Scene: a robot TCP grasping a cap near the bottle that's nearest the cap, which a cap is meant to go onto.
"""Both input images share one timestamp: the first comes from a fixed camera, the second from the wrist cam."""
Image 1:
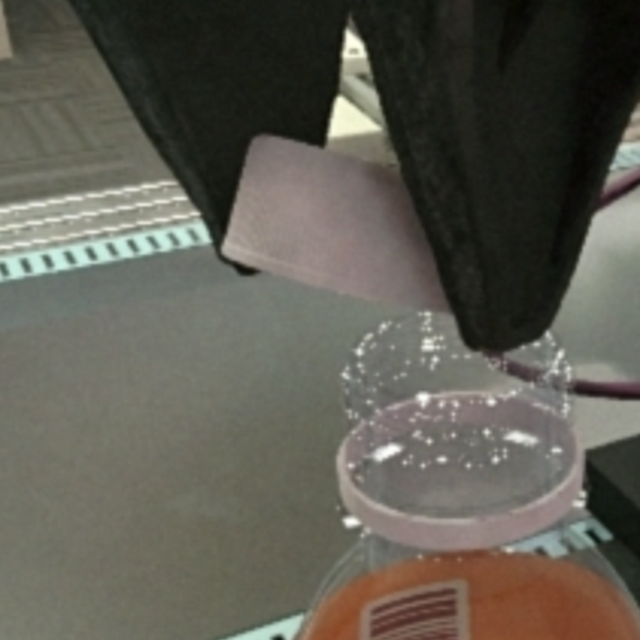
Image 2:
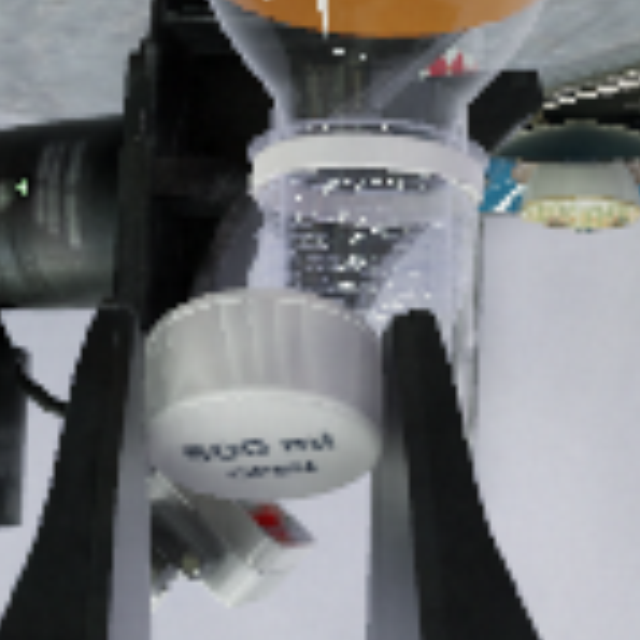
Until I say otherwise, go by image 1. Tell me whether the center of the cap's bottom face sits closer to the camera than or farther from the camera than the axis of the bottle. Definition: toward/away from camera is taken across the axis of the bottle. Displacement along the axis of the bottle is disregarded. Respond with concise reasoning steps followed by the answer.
Image 1: leading end at [355, 283], bottle at [457, 354]
Image 2: leading end at [264, 357], bottle at [363, 304]
Let g be the gap along the axis, d the offset away from image 1's camera, and s the offset to the right in image 1
s ≈ -11.0 mm
In image 1 it looks 8.7 mm out along the axis: 0.88 g + 0.47 d + 0.02 s = 8.7
In image 2 it looks 7.1 mm out along the axis: 0.99 g - 0.13 d - 0.08 s = 7.1
Solving: g = 7.0 mm, d = 5.8 mm
Final answer: Farther
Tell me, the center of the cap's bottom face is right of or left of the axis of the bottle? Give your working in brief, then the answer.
Leading end at [355, 283], bottle at [457, 354]
Gap along the axis ≈ 7.0 mm
Pushed straight on, it lands at [360, 338]
Its miss has a component of 95.6 px left
Scale that way ≈ 8.65 px/mm
Offset = 95.6 / 8.65 = 11.1 mm
Final answer: Left
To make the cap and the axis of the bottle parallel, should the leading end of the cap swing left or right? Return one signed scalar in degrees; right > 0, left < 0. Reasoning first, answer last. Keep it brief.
Leading end at [355, 283]
10 mm back along its center line: [375, 199]
If it were straight, that would be at [348, 202]
The difference has a component of 26.3 px right
At about 8.99 px/mm, that's 26.3 / 8.99 = 2.9 mm
Its back end leans asin(2.9 / 10) = 17° that way, so its leading end points left
Final answer: +17
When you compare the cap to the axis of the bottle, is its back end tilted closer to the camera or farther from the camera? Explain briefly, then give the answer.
If it were straight, the cap would be seen about 66° from end-on
It's seen about 85° from end-on
Its back end leans 85 - 66 = 19° farther from the camera, so its leading end points closer to the camera
Final answer: Farther
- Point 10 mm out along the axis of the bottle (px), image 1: [453, 275]
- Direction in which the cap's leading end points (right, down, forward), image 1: [-0.25, 0.96, 0.10]
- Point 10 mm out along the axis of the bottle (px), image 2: [360, 384]
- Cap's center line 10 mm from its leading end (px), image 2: [263, 427]
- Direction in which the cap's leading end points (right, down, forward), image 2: [-0.02, -0.86, 0.52]
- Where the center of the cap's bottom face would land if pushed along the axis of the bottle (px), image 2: [267, 302]
